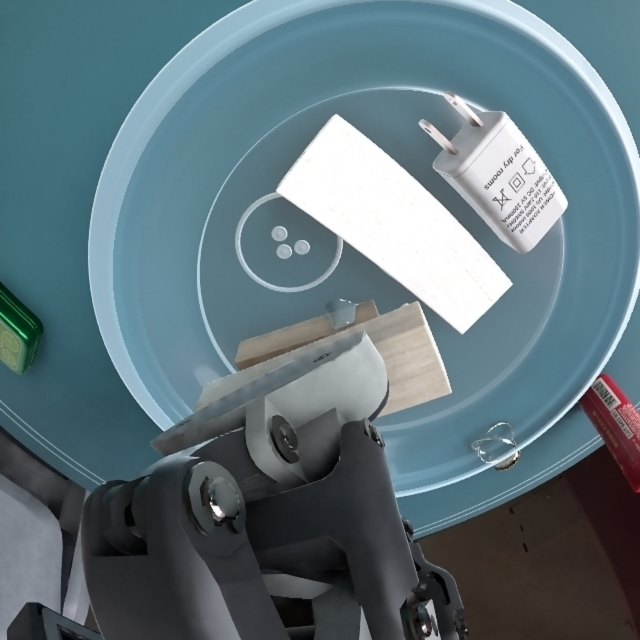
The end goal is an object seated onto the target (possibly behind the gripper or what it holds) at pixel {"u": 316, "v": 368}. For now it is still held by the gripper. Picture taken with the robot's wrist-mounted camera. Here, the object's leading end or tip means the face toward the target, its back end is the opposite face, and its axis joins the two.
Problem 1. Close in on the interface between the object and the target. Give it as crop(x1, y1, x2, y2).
crop(110, 240, 460, 590)
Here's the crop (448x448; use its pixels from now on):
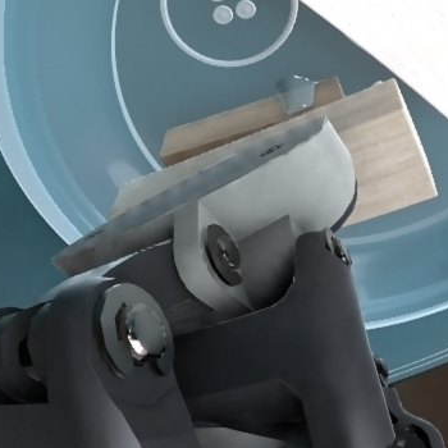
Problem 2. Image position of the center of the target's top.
[264, 164]
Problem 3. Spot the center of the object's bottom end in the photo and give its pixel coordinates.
[264, 176]
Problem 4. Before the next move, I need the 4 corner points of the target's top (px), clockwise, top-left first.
[157, 156], [346, 98], [366, 170], [197, 216]
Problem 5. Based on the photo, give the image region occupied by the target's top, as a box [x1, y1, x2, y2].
[157, 98, 366, 216]
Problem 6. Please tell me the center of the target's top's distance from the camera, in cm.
13.0 cm
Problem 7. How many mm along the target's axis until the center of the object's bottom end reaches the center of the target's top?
8.4 mm
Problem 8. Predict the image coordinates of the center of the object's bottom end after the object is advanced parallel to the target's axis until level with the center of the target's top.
[263, 157]
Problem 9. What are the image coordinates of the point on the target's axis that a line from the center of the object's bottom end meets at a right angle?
[265, 183]
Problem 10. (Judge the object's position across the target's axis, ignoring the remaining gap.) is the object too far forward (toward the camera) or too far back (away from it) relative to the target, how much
too far forward, 2.9 mm
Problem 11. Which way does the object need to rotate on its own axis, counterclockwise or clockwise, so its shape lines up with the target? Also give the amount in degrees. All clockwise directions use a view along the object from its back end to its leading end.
10° clockwise
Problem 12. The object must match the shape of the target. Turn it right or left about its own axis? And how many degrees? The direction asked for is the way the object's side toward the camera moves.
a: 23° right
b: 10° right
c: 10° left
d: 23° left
b
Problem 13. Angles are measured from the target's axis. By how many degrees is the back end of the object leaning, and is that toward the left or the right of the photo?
8°, toward the left.
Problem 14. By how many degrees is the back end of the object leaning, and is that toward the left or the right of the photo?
8°, toward the left.
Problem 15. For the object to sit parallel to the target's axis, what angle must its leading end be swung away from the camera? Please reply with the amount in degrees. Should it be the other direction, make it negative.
-1
